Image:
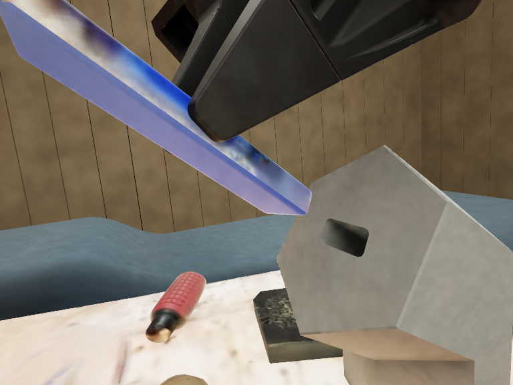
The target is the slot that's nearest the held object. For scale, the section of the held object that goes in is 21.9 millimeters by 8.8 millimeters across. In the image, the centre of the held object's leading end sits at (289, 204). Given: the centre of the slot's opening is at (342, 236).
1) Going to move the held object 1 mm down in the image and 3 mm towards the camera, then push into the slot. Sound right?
Not yet. Swing the held object's rear end 4° down in the image and 5° away from the camera, pivoting on its leading end. Roll it 11° clockwise, as seen from its rear end. Then make that move, and push it straight in.
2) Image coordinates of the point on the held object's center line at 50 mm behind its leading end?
(152, 108)
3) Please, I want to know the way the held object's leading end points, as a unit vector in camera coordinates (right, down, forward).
[0.71, 0.48, 0.52]
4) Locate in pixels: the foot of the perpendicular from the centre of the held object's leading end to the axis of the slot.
(293, 208)
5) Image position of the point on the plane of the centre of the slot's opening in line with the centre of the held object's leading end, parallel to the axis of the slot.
(337, 231)
